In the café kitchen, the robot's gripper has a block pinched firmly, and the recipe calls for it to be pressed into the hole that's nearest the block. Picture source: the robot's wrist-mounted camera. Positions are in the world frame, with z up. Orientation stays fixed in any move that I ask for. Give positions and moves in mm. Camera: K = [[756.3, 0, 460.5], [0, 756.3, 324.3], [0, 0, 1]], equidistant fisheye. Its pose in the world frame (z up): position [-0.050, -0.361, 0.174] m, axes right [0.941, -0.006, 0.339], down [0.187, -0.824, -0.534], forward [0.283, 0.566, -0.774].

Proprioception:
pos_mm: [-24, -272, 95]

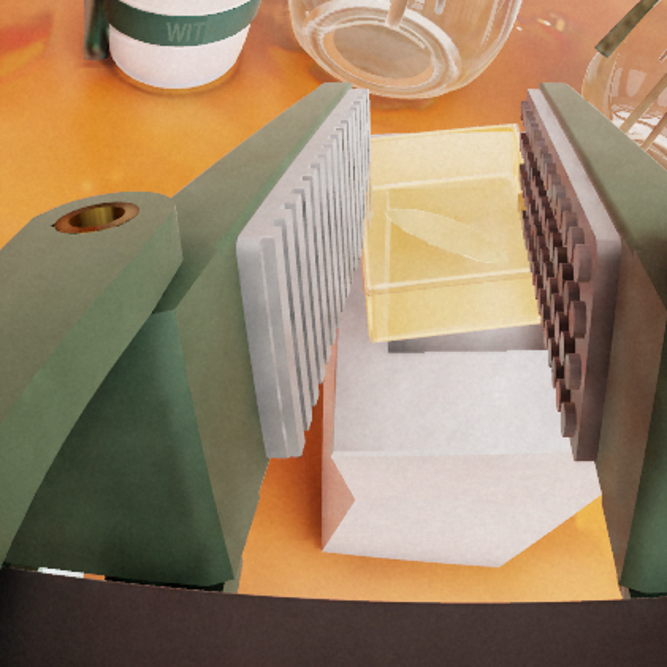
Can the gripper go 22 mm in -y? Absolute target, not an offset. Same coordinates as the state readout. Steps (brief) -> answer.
Now at [-24, -272, 95]
Move by [0, -22, 0]
x: -24 + 0 = -24
y: -272 - 22 = -294
z: 95 + 0 = 95
Final answer: [-24, -294, 95]
